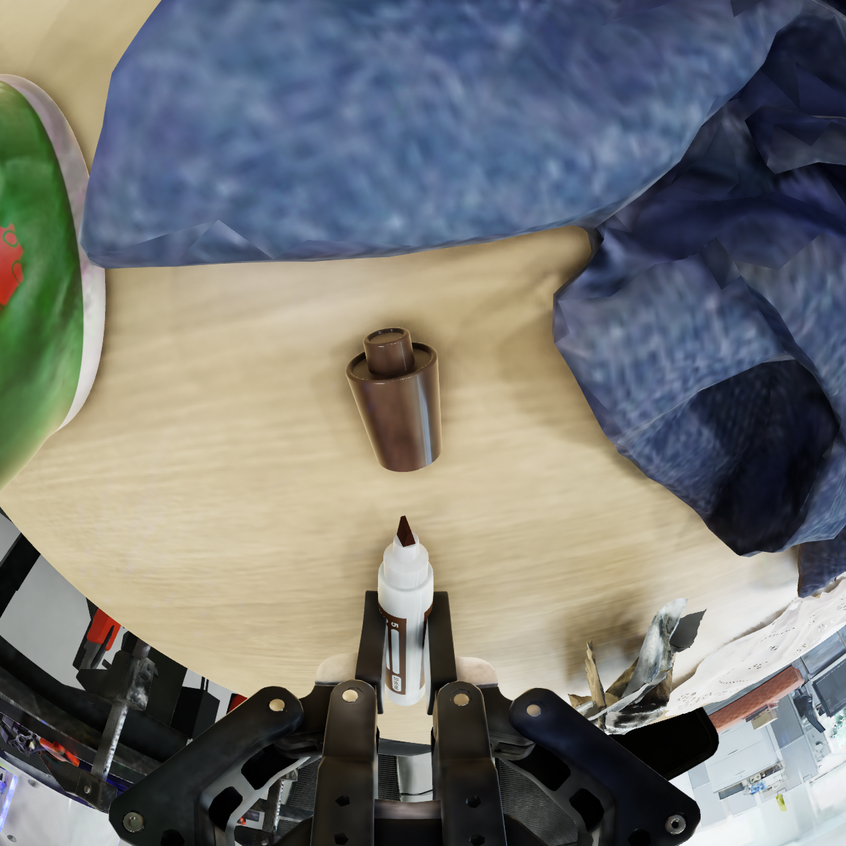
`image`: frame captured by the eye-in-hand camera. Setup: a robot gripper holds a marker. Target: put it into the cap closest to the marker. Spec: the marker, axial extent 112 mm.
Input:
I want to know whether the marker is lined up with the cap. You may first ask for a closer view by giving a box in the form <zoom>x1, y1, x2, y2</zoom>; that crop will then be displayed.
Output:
<zoom>260, 400, 500, 640</zoom>
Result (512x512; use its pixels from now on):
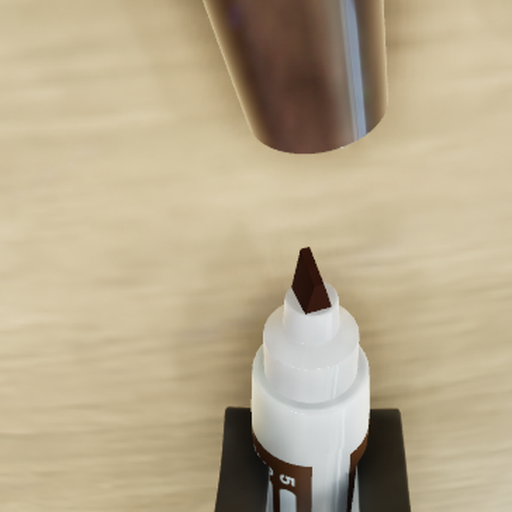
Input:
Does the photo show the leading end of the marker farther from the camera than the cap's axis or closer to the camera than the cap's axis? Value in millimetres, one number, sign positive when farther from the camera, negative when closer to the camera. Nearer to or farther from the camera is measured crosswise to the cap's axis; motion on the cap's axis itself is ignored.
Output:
-3
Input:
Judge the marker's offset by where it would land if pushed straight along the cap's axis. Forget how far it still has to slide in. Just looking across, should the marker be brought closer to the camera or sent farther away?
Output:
farther away
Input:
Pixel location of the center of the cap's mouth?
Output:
(318, 108)
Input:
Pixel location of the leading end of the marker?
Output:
(310, 257)
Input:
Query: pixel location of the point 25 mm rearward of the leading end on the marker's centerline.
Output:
(309, 382)
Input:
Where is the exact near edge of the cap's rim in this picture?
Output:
(328, 148)
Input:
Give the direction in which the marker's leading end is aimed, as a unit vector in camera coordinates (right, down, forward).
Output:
[0.04, -0.85, -0.53]
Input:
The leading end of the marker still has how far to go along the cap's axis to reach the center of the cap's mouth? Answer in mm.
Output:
19 mm
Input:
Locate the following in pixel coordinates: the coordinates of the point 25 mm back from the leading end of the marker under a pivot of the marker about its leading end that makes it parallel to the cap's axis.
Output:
(341, 378)
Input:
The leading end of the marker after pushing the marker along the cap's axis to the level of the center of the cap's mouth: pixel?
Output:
(279, 132)
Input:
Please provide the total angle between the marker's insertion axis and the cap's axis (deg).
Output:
10
